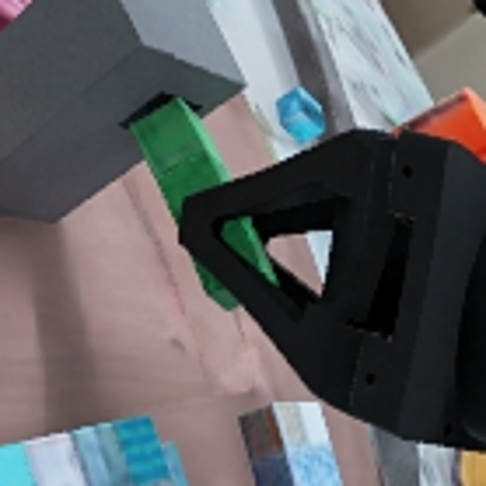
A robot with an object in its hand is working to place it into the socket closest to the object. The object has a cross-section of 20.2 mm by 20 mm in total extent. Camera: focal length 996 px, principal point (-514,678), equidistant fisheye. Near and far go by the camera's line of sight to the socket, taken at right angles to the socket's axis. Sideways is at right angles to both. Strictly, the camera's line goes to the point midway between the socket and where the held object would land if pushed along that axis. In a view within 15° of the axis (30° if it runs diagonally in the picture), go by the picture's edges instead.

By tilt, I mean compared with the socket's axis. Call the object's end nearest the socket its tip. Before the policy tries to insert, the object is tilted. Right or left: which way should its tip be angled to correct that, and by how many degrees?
Right, 4 degrees
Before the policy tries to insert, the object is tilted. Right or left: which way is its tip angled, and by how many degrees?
Left, 4 degrees
